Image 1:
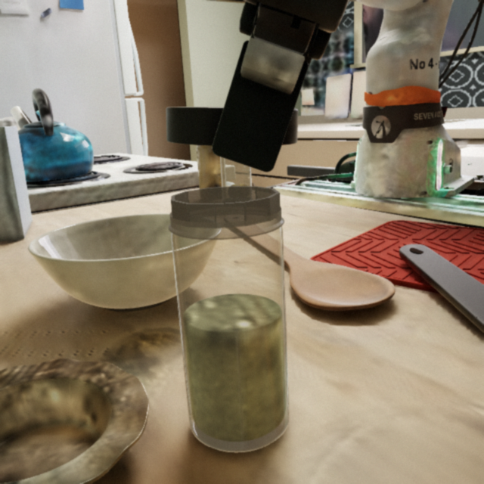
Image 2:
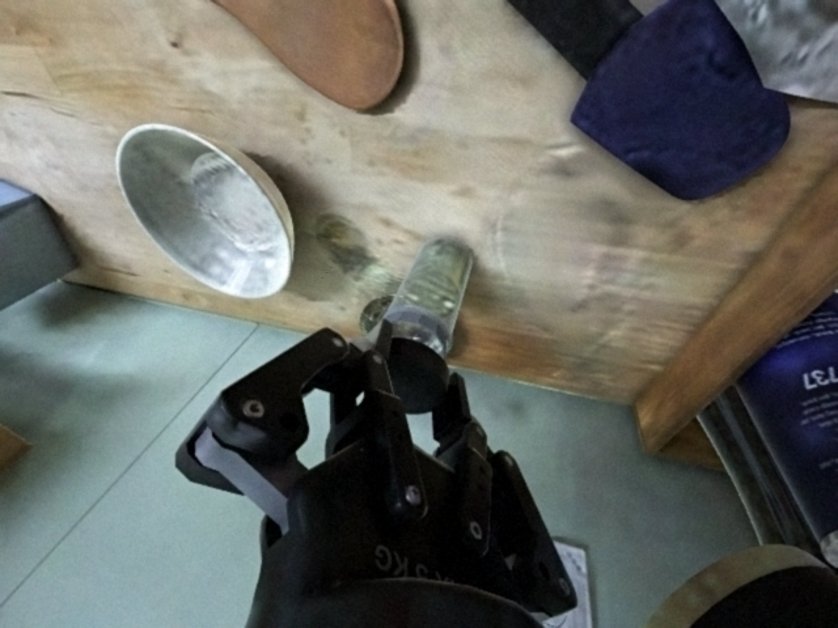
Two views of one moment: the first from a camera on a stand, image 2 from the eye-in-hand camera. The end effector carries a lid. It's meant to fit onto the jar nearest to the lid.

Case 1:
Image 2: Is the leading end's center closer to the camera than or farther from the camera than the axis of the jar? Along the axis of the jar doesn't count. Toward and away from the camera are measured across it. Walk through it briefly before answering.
Image 2: leading end at (405, 369), jar at (410, 346)
Image 1: leading end at (232, 141), jar at (224, 193)
Let g be the gap along the axis, d the offset away from image 2's camera, and s the offset to the right in image 2
s ≈ 2.6 mm
In image 2 it looks 13.5 mm out along the axis: 0.77 g + 0.64 d - 0.01 s = 13.5
In image 1 it looks 4.3 mm across the axis (right is positive): -0.95 d + 0.33 s = 4.3
Solving: g = 20.6 mm, d = -3.6 mm
Answer: Closer
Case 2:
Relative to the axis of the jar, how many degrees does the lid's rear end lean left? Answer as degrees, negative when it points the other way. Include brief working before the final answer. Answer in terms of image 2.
Leading end at (405, 369)
10 mm back along its center line: (401, 383)
If it were straight, that would be at (400, 383)
The difference has a component of 0.6 px right
At about 1.82 px/mm, that's 0.6 / 1.82 = 0.3 mm
Its rear end leans asin(0.3 / 10) = 2° that way, so its leading end points left
Answer: -2
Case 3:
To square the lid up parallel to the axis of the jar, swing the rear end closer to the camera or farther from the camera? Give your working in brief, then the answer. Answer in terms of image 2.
Leading end at (405, 369)
10 mm back along its center line: (401, 383)
If it were straight, that would be at (400, 383)
The difference has a component of 0.6 px closer to the camera
At about 1.02 px/mm, that's 0.6 / 1.02 = 0.6 mm
Its rear end leans asin(0.6 / 10) = 3° that way, so its leading end points farther from the camera
Answer: Farther
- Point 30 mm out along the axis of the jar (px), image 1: (219, 117)
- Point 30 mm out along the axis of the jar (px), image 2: (395, 384)
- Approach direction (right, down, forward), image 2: [0.26, -0.65, 0.71]
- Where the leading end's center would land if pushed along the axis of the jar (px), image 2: (415, 343)
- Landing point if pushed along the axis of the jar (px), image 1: (235, 193)
